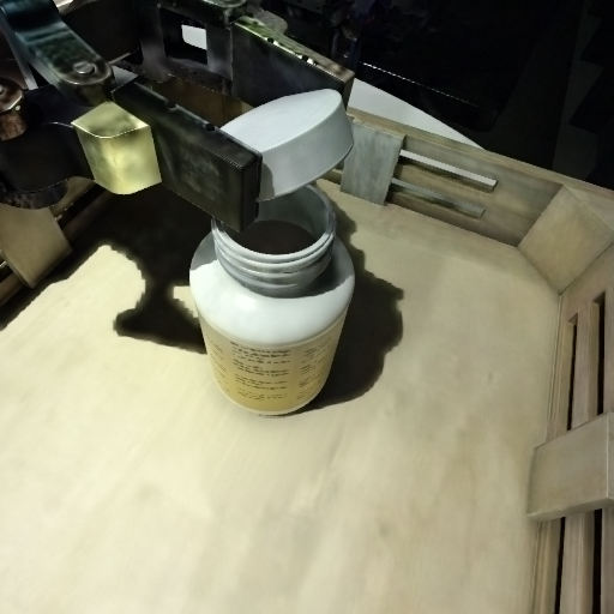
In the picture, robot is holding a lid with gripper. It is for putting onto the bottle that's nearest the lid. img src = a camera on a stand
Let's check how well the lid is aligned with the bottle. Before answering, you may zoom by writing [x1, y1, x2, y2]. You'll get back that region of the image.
[170, 60, 420, 310]
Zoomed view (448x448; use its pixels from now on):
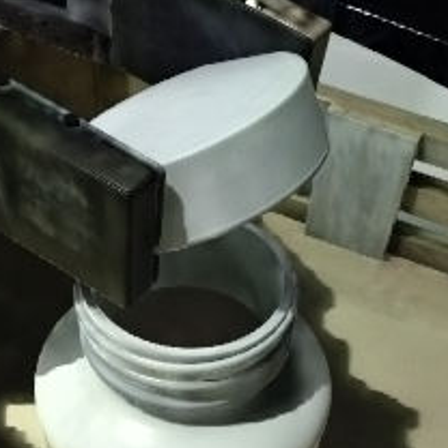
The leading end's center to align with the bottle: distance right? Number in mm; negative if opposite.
-2
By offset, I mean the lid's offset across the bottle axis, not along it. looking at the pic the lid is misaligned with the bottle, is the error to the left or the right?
to the right
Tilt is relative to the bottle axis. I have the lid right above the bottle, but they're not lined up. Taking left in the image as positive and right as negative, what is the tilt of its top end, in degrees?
23°
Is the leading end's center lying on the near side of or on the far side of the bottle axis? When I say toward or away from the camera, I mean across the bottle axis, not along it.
Far side
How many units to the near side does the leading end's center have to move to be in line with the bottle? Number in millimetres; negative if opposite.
8
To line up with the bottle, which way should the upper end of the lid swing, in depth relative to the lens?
Toward the lens
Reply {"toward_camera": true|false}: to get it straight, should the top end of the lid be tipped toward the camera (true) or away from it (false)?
{"toward_camera": true}
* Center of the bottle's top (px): (189, 275)
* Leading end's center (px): (205, 184)
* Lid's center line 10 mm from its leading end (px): (180, 122)
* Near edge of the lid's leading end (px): (189, 247)
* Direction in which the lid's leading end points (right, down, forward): [0.33, 0.71, 0.63]
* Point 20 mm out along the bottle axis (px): (192, 169)
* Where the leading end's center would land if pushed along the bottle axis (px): (202, 240)
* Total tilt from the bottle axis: 28 degrees
